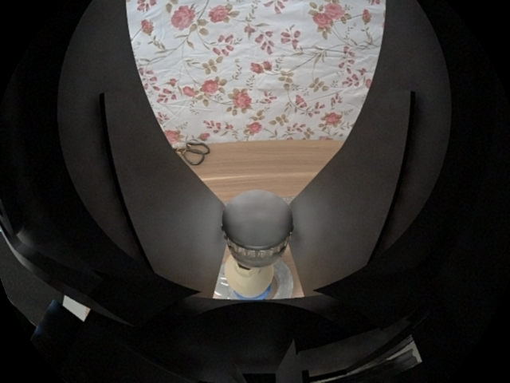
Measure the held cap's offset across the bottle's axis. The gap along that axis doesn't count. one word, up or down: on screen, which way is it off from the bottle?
down

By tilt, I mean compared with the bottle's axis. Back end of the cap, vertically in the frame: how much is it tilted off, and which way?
4.8°, up

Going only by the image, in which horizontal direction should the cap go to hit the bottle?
Leftward
